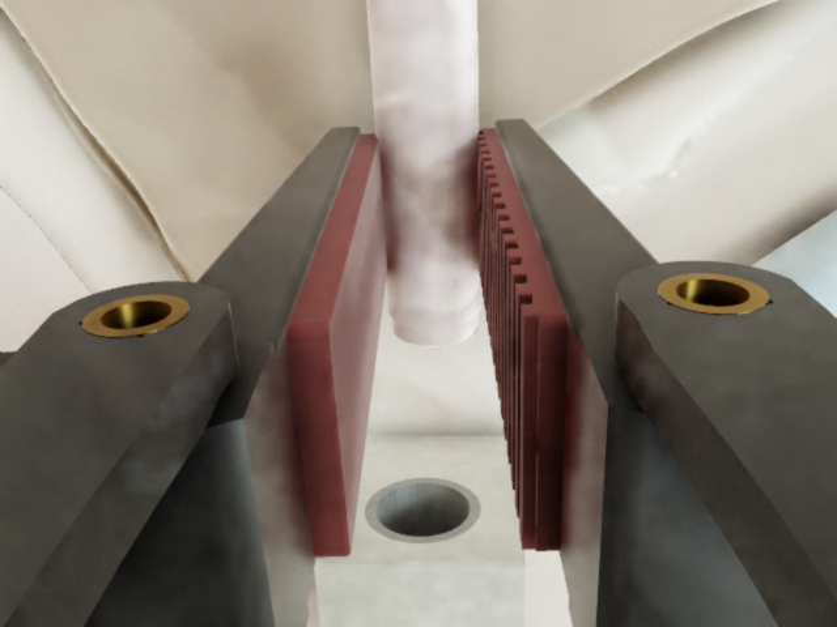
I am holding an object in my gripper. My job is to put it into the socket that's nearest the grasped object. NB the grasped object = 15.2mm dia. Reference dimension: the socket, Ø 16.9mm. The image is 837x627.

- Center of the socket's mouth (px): (422, 508)
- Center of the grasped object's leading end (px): (435, 327)
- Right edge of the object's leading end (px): (478, 325)
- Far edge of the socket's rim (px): (422, 483)
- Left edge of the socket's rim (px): (375, 510)
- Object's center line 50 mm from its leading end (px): (421, 3)
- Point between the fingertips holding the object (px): (430, 203)
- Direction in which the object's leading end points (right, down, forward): [0.05, 0.90, 0.43]
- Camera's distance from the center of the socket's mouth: 15.0 cm

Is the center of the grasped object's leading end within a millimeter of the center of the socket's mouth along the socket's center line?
No
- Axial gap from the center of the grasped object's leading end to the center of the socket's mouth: 34.7 mm
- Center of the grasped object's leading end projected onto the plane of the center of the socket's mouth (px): (441, 508)
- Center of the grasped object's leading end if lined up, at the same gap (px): (414, 327)

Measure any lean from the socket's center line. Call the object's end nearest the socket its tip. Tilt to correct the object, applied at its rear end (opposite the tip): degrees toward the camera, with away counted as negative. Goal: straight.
-5.7°

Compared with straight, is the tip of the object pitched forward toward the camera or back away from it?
The tip is pitched back away from the camera.

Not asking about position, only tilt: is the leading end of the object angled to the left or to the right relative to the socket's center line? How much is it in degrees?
Right, 0.5°

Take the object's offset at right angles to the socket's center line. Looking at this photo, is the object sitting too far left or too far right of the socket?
It's sitting too far right.

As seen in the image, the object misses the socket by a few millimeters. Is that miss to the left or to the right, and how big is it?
To the right, 3.4 mm

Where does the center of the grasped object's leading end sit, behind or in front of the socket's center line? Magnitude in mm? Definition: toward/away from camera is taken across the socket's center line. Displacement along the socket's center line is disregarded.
In front, 0.3 mm
